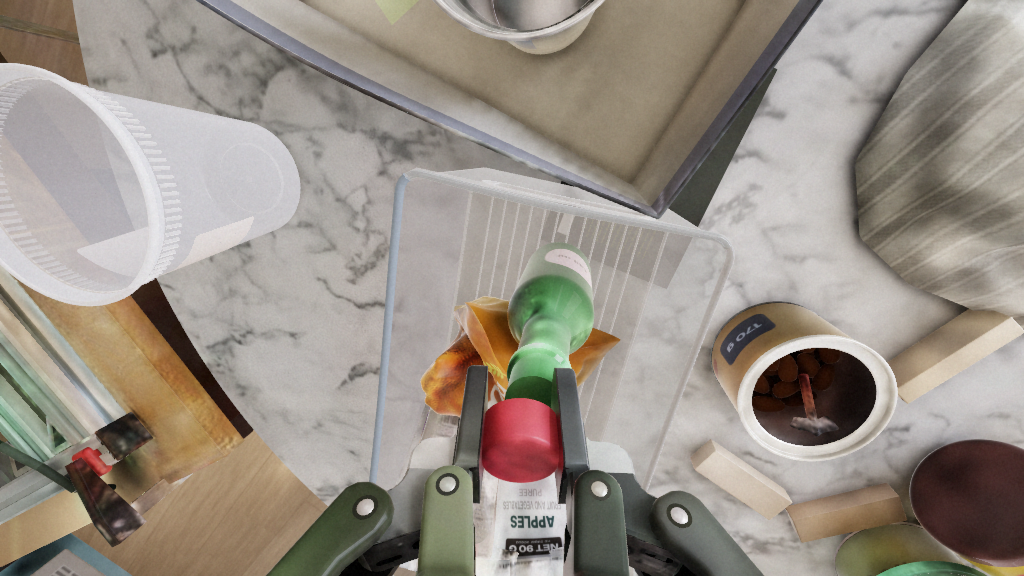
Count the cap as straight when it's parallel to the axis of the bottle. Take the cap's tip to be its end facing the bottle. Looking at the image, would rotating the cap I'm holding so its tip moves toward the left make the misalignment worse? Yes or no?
Yes
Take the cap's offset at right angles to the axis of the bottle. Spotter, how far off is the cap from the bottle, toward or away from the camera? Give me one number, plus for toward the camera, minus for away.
+1.7 mm
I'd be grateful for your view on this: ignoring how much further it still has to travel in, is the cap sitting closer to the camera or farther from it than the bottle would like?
closer
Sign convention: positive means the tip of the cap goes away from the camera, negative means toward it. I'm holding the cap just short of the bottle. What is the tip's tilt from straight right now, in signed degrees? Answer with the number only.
-17
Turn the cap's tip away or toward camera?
away
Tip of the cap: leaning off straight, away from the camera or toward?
Toward
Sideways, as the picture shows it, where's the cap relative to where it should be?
Too far left
